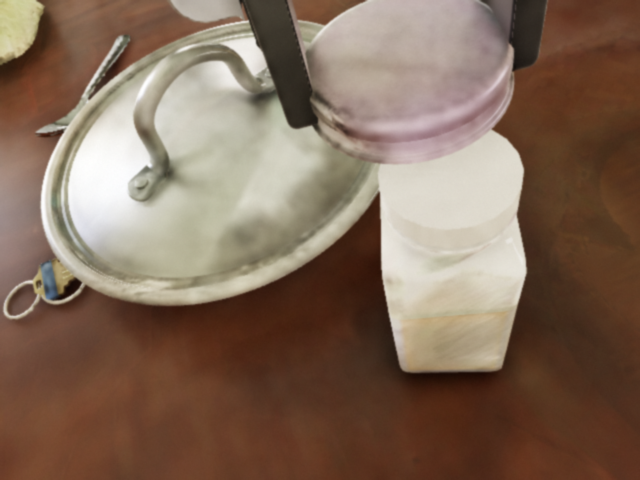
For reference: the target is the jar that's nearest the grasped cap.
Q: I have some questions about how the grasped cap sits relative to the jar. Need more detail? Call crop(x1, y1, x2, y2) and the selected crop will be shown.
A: crop(250, 10, 640, 400)
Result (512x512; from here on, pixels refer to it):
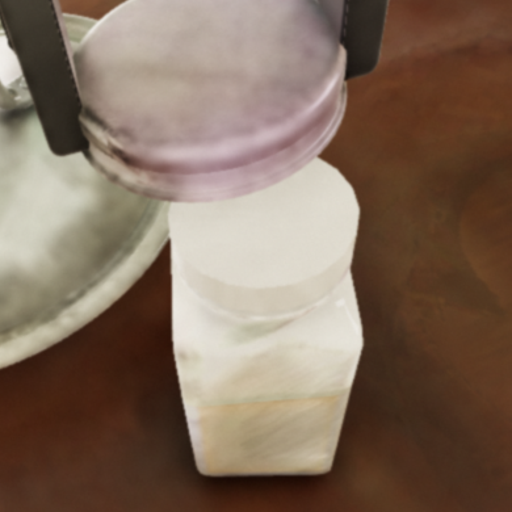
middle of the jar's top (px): (260, 211)
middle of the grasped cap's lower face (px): (205, 104)
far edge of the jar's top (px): (257, 145)
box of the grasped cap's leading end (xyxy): [76, 21, 346, 206]
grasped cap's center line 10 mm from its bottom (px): (200, 55)
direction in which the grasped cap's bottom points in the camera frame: [0.21, 0.53, 0.82]
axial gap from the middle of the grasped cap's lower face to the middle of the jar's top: 32.8 mm
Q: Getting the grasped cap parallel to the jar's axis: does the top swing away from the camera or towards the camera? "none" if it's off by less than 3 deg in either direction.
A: none
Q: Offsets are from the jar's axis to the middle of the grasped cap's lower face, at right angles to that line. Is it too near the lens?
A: Yes
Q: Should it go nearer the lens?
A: No
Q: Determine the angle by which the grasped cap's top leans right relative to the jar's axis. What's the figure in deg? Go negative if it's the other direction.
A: -1
